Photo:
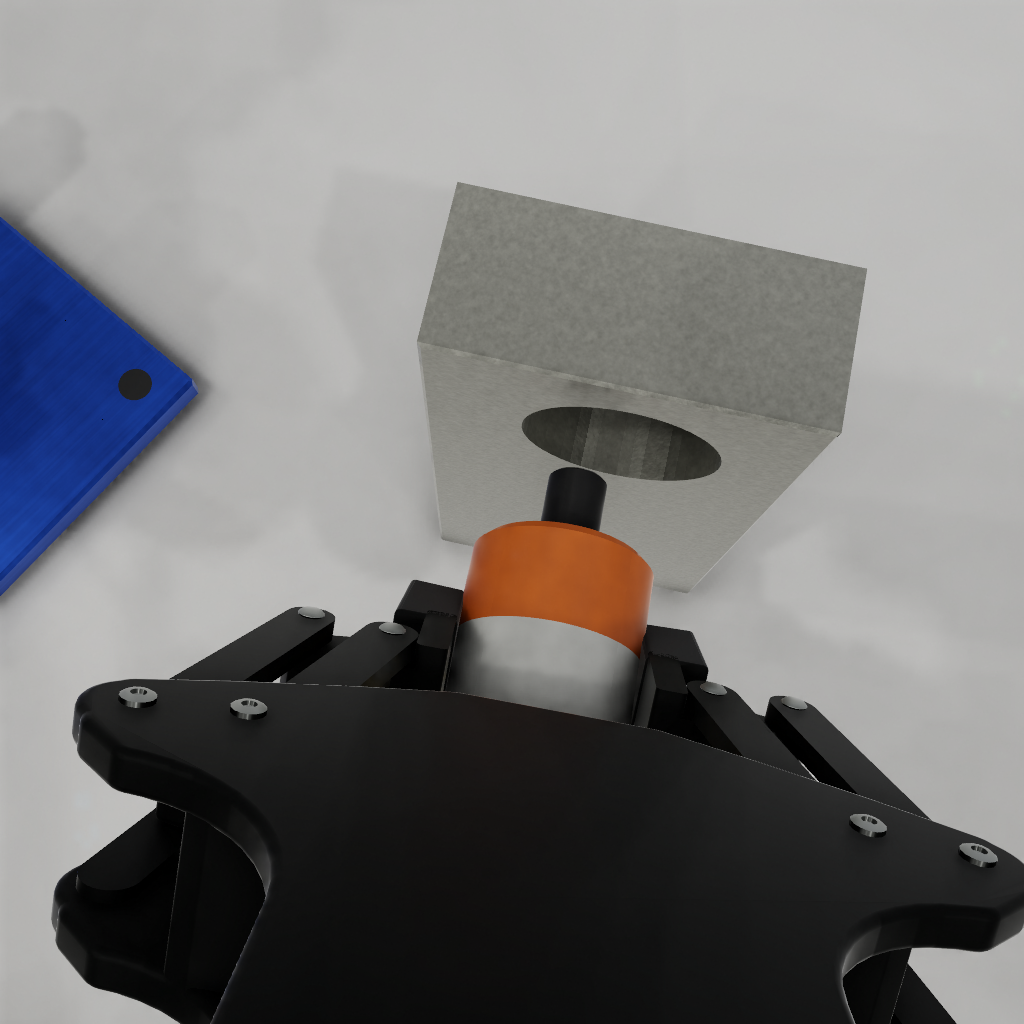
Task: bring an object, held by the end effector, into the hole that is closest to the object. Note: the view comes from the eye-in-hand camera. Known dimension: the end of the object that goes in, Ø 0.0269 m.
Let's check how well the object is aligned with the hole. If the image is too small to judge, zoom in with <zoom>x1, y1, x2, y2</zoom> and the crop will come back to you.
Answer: <zoom>320, 280, 800, 760</zoom>
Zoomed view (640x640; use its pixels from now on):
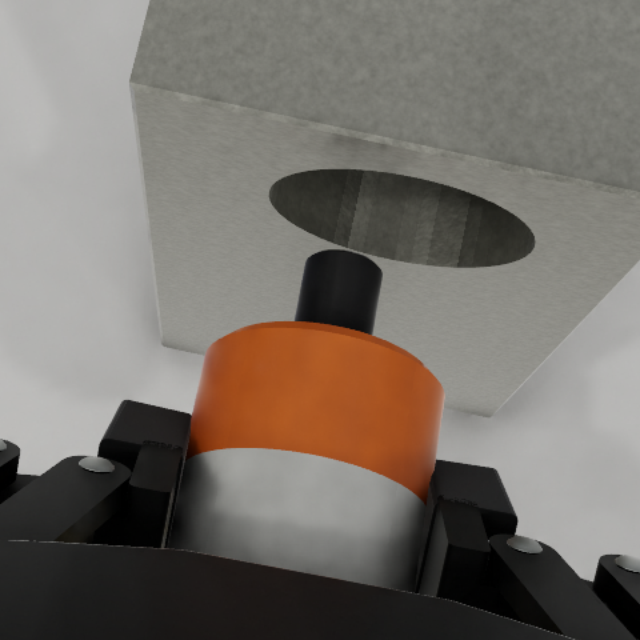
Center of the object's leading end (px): (344, 265)
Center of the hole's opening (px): (400, 221)
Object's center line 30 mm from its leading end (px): (299, 513)
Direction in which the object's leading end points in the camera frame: [0.18, -0.89, 0.41]
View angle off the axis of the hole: 72 degrees
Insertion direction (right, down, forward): [0.21, -0.95, 0.24]
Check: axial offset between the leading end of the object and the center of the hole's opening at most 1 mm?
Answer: No
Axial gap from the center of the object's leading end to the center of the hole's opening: 9.2 mm
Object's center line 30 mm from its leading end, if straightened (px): (290, 521)
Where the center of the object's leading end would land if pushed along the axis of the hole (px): (360, 191)
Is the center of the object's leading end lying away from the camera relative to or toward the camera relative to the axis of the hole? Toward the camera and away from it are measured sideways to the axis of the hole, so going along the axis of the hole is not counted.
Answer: Toward
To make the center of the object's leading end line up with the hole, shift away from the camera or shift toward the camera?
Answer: Away
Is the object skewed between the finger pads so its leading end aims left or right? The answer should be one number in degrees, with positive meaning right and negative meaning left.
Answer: 1
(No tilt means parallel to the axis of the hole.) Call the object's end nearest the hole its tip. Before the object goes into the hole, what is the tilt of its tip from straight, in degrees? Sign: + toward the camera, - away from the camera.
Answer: -10°
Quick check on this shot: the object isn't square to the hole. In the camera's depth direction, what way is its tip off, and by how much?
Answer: Away from the camera, 10°
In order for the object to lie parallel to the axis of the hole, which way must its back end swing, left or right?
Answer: Left
